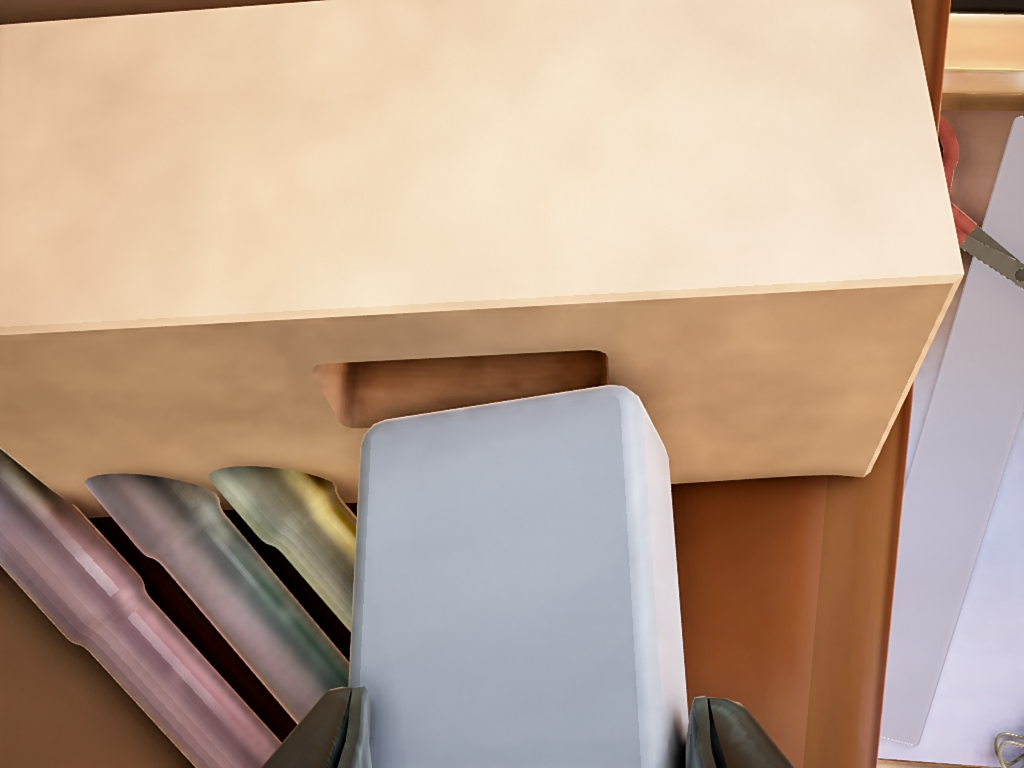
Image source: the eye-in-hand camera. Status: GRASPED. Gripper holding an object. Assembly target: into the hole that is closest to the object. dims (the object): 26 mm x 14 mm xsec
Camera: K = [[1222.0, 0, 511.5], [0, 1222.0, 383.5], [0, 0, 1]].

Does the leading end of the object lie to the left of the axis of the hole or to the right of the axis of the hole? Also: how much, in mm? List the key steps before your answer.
Leading end at (516, 428), hole at (466, 391)
Gap along the axis ≈ 3.8 mm
Pushed straight in, it lands at (515, 392)
Its miss has a component of 49.0 px right
Scale that way ≈ 10.67 px/mm
Offset = 49.0 / 10.67 = 4.6 mm
So: 4.6 mm right

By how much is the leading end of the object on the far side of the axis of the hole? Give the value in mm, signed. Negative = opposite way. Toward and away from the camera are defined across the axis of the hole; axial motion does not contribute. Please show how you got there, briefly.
Leading end at (516, 428), hole at (466, 391)
Gap along the axis ≈ 3.8 mm
Pushed straight in, it lands at (515, 392)
Its miss has a component of 0.4 px to the far side
Scale that way ≈ 4.52 px/mm
Offset = 0.4 / 4.52 = 0.1 mm
So: 0.1

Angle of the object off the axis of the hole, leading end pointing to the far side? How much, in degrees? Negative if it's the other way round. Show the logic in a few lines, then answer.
If it were straight, the object would be seen about 67° from end-on
It's seen about 65° from end-on
Its rear end leans 67 - 65 = 2° to the near side, so its leading end points to the far side
So: 2

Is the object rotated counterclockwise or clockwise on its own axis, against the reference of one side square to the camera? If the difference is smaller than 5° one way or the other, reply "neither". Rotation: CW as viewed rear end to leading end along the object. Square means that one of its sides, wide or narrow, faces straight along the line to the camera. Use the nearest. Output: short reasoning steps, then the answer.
Across its leading end, its midline runs from (389, 447) to (651, 408)
Square to the camera, that would run from (378, 430) to (653, 426)
So it's rolled about 17° counterclockwise
So: counterclockwise

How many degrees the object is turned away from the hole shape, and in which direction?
13° counterclockwise

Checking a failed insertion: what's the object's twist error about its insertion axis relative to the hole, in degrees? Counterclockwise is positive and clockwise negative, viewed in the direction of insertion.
13°

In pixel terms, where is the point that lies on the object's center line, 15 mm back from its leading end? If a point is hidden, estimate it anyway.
(518, 585)

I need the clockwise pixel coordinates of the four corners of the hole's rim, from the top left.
(307, 364), (607, 348), (611, 416), (343, 429)

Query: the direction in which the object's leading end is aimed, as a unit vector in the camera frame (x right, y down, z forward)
[-0.01, -0.89, 0.46]

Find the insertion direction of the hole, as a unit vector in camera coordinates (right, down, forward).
[-0.01, -0.90, 0.43]

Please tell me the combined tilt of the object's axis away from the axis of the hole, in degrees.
2

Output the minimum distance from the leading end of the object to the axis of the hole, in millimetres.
4.6
